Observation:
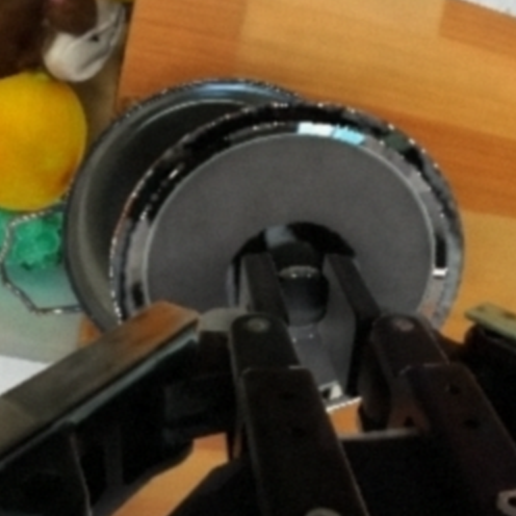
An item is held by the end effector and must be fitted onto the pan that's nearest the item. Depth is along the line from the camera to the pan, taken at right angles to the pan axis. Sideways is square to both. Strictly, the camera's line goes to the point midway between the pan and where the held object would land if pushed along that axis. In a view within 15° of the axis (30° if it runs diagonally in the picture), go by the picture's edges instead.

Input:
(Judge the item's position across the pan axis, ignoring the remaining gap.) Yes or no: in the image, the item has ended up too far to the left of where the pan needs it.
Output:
No
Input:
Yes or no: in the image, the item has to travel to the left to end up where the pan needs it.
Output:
Yes
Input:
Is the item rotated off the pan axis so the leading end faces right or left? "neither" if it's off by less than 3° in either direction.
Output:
Right
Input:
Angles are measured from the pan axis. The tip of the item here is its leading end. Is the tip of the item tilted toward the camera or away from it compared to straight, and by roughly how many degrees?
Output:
Toward the camera, 2.2°
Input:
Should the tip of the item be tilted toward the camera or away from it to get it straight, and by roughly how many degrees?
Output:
Away from the camera, 2.2°
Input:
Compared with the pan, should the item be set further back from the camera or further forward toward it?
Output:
Further forward
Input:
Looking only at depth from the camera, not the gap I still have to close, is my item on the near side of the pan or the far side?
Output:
It's on the far side.
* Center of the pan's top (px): (225, 243)
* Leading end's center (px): (292, 277)
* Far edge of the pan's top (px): (283, 367)
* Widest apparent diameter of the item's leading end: 352 px
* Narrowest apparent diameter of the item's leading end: 308 px
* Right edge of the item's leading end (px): (456, 209)
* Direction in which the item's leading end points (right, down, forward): [-0.05, -0.34, 0.94]
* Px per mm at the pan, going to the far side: 3.1
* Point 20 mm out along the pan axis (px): (234, 269)
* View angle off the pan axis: 22.1°
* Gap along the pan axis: 23.0 mm
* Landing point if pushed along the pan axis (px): (275, 247)
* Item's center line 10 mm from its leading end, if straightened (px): (300, 292)
